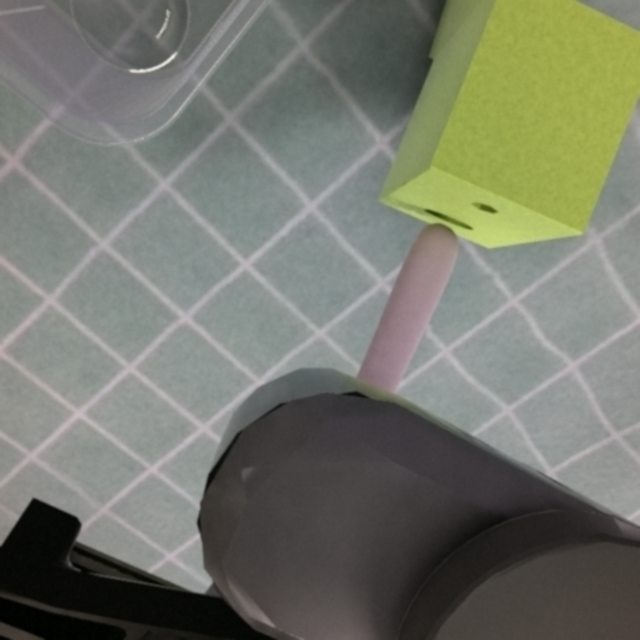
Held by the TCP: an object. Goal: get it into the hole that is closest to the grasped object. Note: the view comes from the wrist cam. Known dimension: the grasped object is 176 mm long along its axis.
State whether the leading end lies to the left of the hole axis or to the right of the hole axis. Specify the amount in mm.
Left, 0.1 mm
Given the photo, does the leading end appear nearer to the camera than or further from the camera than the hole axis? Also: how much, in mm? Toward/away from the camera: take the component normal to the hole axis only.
Nearer, 0.2 mm
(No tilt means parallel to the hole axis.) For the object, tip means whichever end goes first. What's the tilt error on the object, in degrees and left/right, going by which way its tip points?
3° right
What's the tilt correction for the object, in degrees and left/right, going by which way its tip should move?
3° left
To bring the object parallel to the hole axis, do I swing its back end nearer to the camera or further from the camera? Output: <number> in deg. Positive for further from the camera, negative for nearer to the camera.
13
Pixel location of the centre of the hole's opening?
(448, 219)
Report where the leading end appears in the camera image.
(445, 225)
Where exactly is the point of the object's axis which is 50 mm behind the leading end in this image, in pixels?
(386, 355)
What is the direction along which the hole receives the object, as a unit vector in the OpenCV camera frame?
[0.37, -0.93, -0.01]
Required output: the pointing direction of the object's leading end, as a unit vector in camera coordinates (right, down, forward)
[0.43, -0.88, 0.21]
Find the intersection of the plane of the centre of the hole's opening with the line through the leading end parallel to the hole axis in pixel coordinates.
(448, 219)
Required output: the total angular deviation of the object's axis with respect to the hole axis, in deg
14°
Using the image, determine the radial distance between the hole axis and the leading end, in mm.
0.2 mm
